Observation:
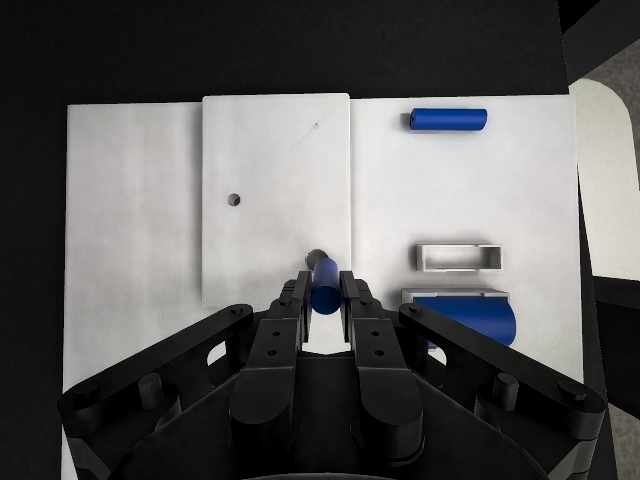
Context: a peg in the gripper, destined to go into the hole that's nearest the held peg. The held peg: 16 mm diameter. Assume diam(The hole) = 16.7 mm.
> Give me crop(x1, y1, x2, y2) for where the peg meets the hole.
crop(280, 230, 380, 330)
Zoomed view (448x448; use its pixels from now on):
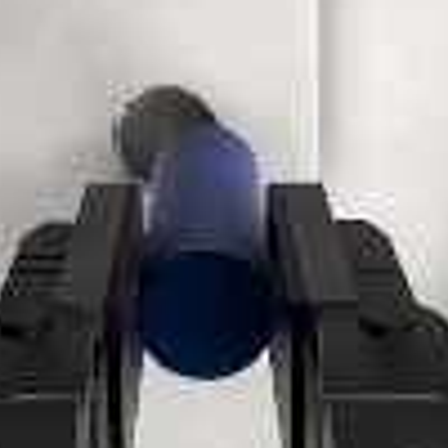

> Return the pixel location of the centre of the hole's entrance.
(165, 140)

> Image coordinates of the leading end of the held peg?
(207, 175)

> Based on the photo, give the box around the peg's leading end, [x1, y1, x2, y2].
[153, 124, 260, 225]

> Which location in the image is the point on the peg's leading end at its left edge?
(153, 175)

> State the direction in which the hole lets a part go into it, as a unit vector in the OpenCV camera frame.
[0.03, 0.02, 1.00]

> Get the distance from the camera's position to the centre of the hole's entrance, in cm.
19.7 cm

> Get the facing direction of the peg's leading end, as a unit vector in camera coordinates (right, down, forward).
[0.03, -0.23, 0.97]

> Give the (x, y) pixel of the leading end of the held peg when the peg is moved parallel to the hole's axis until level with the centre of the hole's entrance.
(207, 172)

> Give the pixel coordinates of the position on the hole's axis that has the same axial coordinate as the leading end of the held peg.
(163, 142)

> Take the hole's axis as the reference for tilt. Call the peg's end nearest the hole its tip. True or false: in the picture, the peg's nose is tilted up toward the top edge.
True

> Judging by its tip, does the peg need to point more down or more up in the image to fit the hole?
down

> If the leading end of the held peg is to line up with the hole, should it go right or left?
left

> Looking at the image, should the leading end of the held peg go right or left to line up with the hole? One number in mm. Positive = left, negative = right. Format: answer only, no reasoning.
6.5

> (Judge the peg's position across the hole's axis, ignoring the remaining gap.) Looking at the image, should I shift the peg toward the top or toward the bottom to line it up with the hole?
Shift it toward the top of the image.

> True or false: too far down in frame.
True
